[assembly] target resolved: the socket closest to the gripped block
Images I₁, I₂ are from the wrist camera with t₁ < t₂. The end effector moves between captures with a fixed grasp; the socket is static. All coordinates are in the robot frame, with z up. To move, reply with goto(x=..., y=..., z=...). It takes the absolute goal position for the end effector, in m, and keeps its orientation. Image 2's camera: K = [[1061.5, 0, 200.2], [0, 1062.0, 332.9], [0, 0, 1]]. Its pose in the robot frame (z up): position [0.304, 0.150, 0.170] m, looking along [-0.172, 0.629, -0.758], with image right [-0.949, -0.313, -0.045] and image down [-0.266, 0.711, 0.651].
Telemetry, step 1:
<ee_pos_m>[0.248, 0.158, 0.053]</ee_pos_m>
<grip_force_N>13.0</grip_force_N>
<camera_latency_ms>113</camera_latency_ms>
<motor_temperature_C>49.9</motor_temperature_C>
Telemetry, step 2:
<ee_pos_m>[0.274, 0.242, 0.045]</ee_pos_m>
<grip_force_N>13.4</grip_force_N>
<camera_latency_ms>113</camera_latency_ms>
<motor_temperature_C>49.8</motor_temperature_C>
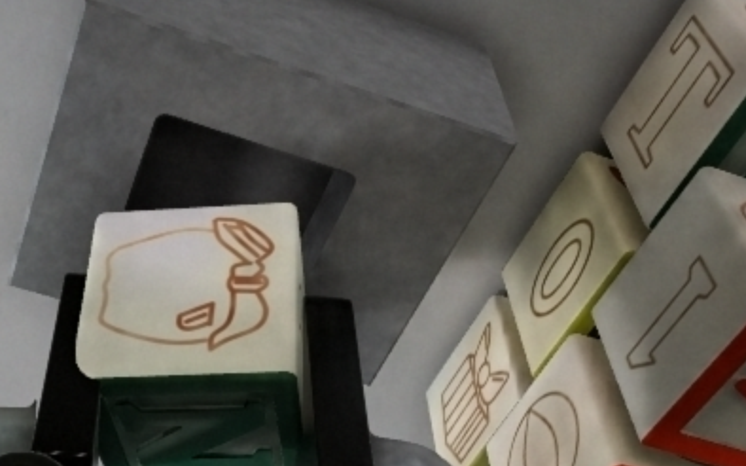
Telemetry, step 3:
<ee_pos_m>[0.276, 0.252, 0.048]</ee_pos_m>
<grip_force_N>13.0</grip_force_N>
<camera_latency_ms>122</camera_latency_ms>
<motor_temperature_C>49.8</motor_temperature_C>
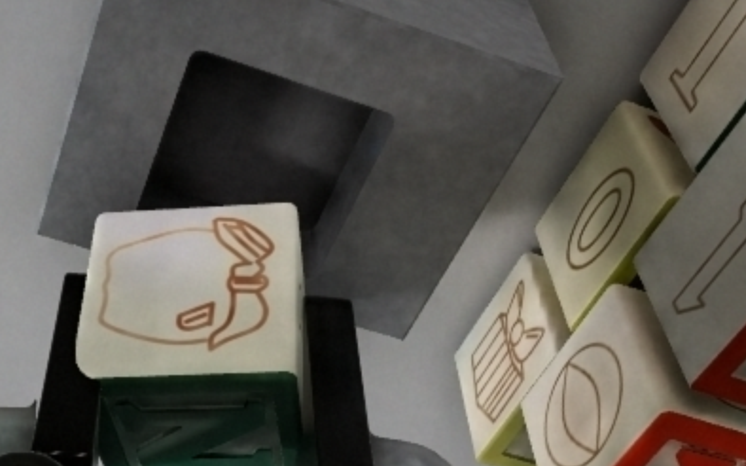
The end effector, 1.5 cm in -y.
goto(x=0.276, y=0.237, z=0.048)
